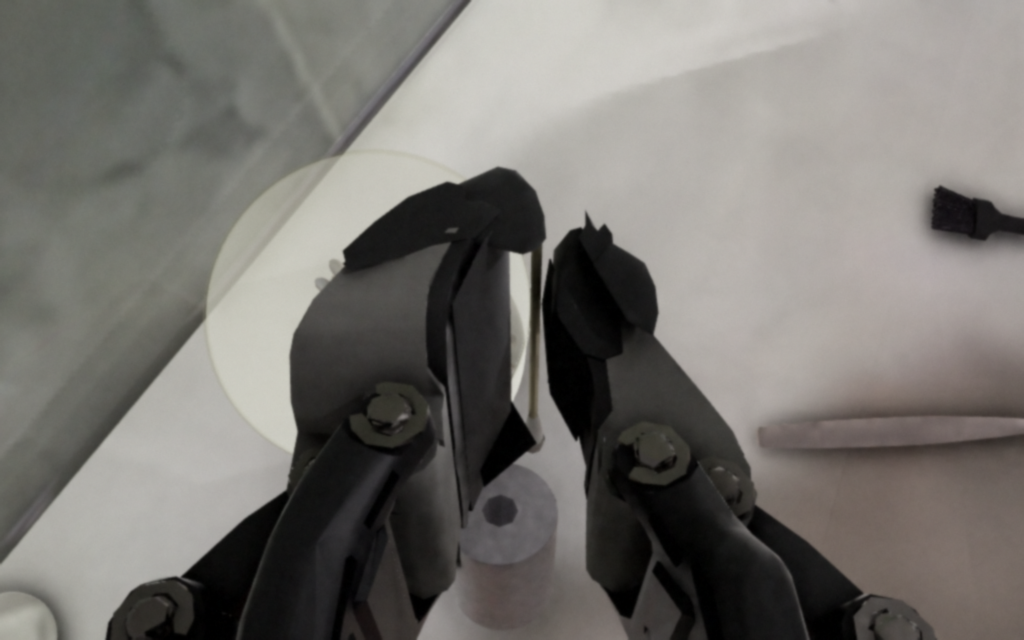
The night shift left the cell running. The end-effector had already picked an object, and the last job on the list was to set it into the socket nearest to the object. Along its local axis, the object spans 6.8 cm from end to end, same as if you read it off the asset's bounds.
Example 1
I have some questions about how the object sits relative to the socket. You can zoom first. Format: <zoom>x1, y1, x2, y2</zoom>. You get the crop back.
<zoom>430, 350, 670, 590</zoom>
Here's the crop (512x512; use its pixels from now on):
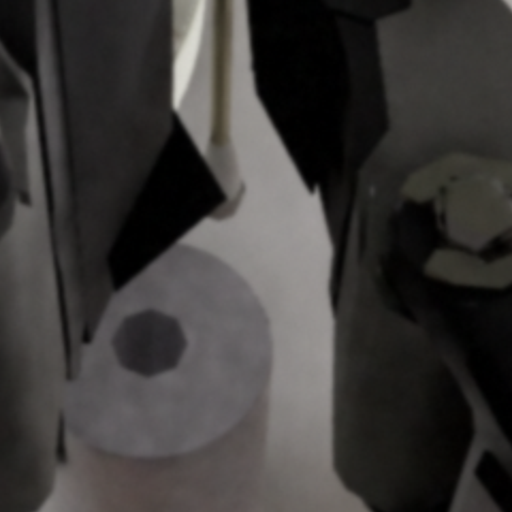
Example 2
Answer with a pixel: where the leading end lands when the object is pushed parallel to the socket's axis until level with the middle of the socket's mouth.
(217, 269)
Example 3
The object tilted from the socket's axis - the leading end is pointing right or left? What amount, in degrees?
0°
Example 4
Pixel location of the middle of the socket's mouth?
(149, 342)
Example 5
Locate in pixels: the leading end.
(218, 211)
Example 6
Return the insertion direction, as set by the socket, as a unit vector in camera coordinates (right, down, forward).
[0.01, 0.71, 0.71]
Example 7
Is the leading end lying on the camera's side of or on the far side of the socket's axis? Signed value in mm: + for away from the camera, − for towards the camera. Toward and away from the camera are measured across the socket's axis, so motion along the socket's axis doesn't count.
+10
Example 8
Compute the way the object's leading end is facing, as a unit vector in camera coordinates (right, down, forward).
[0.01, 0.72, 0.70]
